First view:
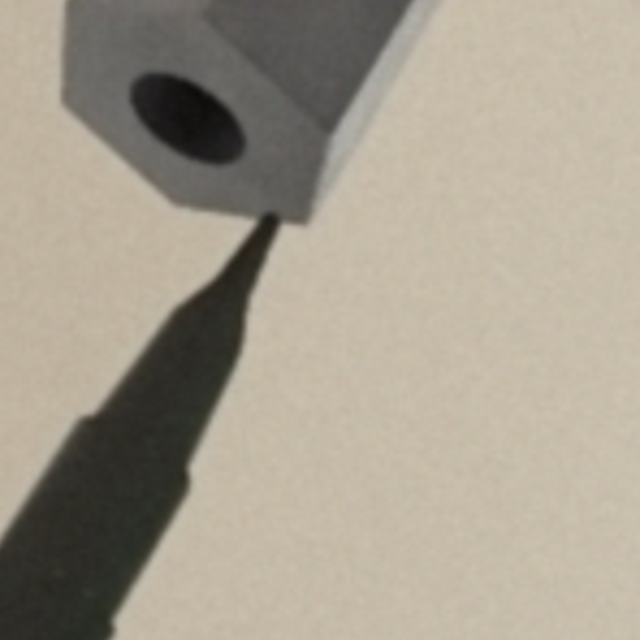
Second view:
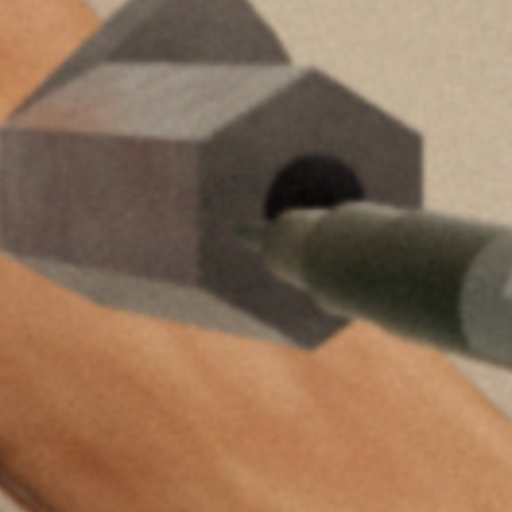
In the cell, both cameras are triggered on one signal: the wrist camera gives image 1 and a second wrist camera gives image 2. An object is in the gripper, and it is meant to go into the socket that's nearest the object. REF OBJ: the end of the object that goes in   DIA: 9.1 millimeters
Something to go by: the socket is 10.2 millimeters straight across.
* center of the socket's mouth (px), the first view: (187, 120)
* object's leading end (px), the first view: (277, 210)
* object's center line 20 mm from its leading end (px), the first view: (151, 423)
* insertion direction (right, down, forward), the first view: [0.49, -0.64, 0.59]
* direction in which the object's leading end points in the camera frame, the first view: [0.47, -0.62, 0.63]
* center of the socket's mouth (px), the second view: (315, 208)
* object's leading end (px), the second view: (237, 230)
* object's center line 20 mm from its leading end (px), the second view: (337, 254)
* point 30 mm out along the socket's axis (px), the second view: (483, 227)
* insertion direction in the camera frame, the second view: [-0.61, 0.04, 0.79]
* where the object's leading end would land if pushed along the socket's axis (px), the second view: (215, 227)
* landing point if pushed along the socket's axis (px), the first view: (304, 167)
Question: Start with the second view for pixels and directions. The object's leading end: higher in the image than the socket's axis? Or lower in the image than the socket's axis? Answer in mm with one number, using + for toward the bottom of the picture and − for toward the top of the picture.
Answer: +2.8
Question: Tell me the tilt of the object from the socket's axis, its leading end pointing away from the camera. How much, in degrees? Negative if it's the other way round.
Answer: +1
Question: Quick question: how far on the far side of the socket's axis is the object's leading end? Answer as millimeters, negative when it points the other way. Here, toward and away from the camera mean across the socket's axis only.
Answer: -9.6
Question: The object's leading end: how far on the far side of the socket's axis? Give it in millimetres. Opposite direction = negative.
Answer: -9.6
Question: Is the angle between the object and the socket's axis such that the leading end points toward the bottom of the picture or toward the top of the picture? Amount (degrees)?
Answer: 2 degrees up
